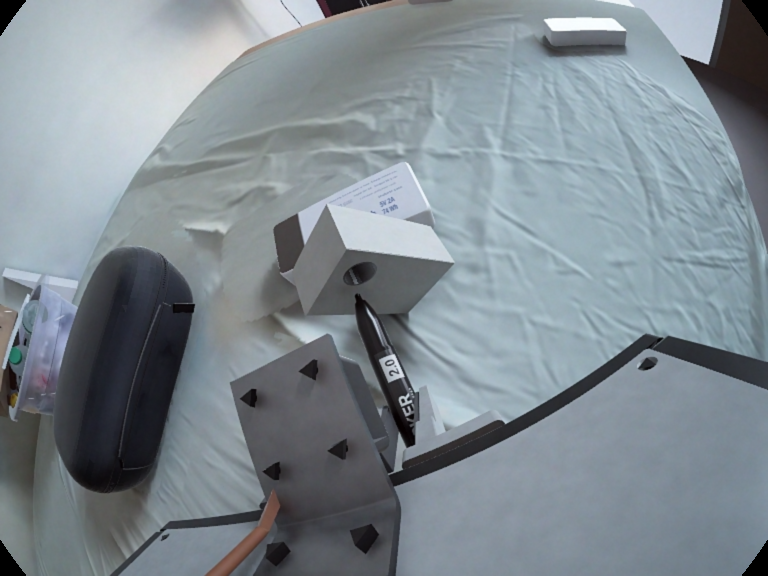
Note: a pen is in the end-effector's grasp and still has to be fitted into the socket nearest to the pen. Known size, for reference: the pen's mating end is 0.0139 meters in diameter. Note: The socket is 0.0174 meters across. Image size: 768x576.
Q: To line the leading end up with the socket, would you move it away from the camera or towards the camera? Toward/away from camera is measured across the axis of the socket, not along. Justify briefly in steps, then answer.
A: Leading end at (356, 293), socket at (360, 274)
Gap along the axis ≈ 3.0 mm
Pushed straight in, it lands at (354, 289)
Its miss has a component of 11.4 px away from the camera
Scale that way ≈ 0.98 px/mm
Offset = 11.4 / 0.98 = 11.6 mm
So: towards
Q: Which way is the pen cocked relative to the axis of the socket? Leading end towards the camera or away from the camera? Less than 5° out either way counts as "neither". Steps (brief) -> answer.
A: If it were straight, the pen would be seen about 59° from end-on
It's seen about 62° from end-on
Its rear end leans 62 - 59 = 3° away from the camera, so its leading end points towards the camera
So: neither
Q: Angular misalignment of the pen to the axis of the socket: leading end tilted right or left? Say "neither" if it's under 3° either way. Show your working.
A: Leading end at (356, 293)
50 mm back along its center line: (390, 373)
If it were straight, that would be at (390, 371)
The difference has a component of 1.5 px left
At about 1.98 px/mm, that's 1.5 / 1.98 = 0.8 mm
Its rear end leans asin(0.8 / 50) = 1° that way, so its leading end points right
So: neither
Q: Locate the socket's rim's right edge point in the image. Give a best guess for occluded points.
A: (374, 267)
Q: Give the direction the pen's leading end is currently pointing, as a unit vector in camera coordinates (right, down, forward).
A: [-0.38, -0.81, 0.45]
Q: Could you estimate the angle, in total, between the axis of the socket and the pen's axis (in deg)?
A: 4°
